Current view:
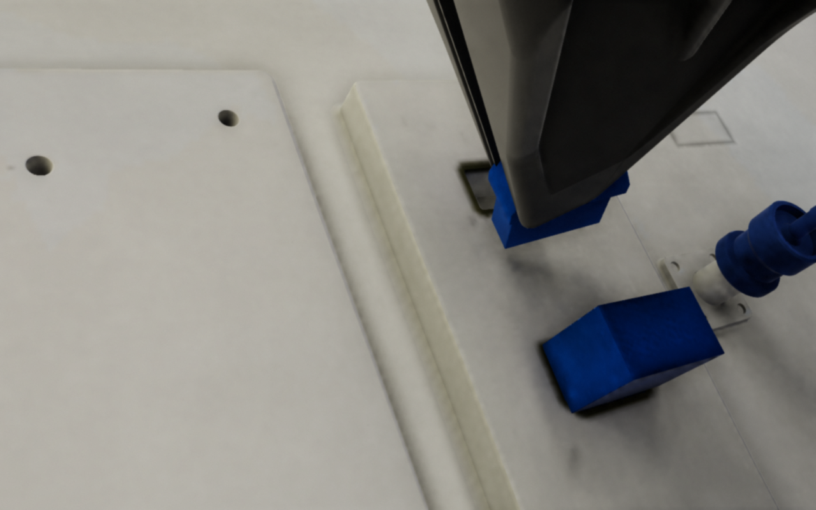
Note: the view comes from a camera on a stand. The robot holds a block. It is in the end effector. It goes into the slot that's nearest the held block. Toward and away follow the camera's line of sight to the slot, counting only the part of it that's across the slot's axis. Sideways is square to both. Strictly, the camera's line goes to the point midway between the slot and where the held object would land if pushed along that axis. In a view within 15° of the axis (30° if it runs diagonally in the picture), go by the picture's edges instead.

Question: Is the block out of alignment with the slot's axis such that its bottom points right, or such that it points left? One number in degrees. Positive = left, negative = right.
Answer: -17
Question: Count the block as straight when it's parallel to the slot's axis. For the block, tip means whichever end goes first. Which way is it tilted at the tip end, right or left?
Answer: right
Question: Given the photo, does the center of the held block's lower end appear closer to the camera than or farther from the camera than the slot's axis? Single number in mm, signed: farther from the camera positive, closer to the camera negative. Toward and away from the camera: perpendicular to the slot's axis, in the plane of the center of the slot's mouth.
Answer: -9.9
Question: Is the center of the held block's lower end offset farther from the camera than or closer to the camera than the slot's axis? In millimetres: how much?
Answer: Closer, 9.9 mm
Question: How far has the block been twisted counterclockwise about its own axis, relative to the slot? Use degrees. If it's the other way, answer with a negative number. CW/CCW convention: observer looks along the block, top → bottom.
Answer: -3
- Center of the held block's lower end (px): x=545, y=220
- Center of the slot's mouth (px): x=515, y=185
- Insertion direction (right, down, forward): [-0.40, 0.48, 0.78]
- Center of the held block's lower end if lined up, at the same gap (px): x=538, y=161
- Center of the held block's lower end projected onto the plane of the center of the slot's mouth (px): x=521, y=243
